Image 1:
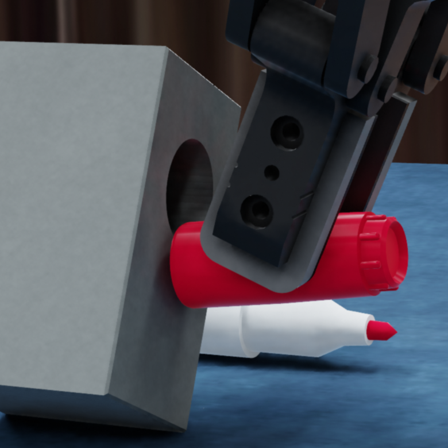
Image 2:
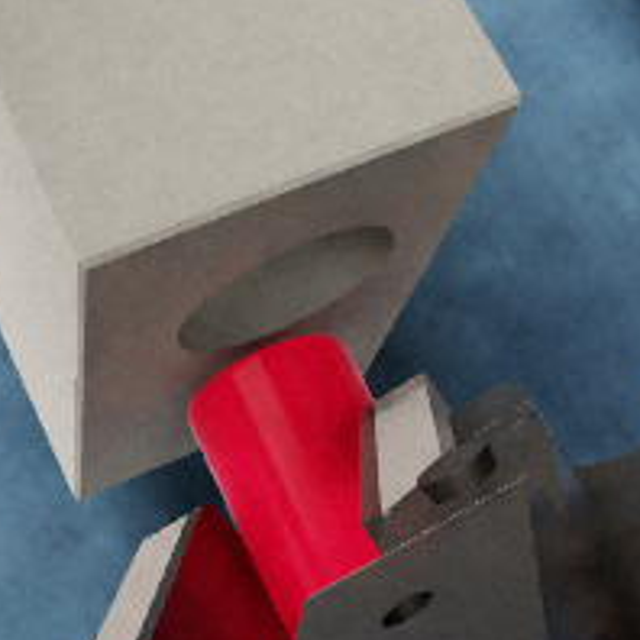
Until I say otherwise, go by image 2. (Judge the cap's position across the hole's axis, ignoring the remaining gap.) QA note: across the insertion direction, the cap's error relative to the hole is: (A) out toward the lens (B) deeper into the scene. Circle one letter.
B

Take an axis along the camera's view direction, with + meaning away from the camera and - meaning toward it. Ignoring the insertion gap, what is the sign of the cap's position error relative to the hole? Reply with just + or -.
+

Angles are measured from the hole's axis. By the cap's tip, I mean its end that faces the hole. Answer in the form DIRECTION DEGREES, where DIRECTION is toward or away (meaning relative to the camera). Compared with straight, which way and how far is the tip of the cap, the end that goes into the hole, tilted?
away 7.1

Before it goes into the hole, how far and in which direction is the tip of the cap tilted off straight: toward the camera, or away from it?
7.1° away from the camera

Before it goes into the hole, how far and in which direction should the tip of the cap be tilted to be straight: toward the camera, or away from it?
7.1° toward the camera

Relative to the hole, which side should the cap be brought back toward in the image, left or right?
Right
